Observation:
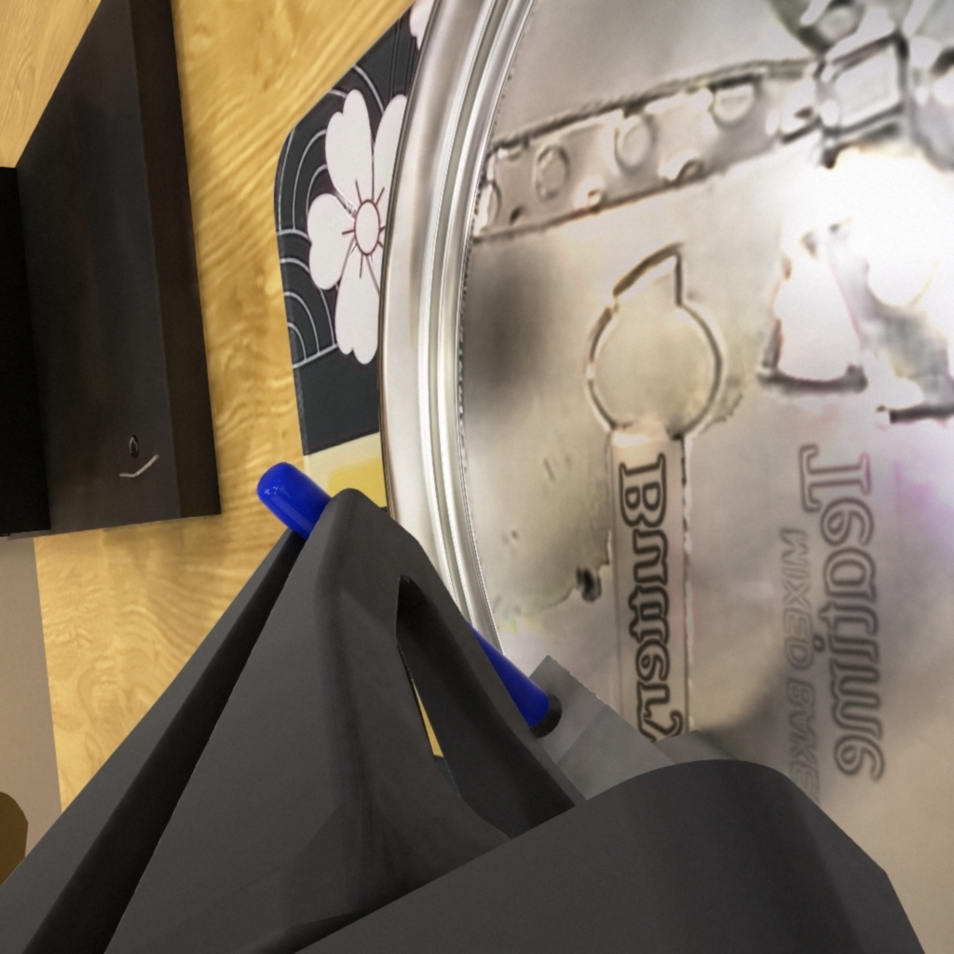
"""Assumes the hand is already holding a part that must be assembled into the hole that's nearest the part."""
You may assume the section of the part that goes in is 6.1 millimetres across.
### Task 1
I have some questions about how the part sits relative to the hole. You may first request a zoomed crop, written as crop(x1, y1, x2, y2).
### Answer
crop(480, 650, 580, 750)
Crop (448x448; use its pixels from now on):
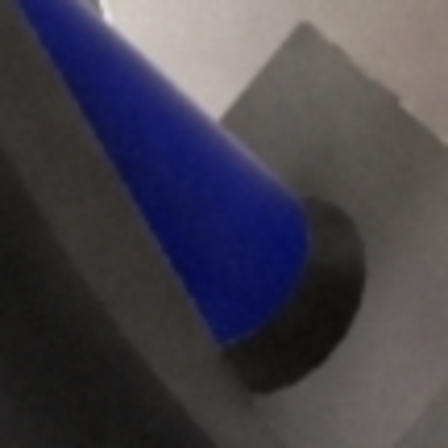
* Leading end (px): (239, 267)
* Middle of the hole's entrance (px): (276, 294)
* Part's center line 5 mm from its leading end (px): (152, 190)
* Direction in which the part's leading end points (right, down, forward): [0.60, 0.62, 0.51]
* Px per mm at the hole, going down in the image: 30.2
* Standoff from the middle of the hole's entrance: 2 mm
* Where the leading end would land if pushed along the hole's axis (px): (269, 292)
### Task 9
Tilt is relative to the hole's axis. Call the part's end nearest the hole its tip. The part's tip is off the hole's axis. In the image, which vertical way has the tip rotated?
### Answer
Down
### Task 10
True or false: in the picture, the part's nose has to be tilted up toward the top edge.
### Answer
True
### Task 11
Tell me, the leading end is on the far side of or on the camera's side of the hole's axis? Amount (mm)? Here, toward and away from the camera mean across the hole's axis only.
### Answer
0 mm
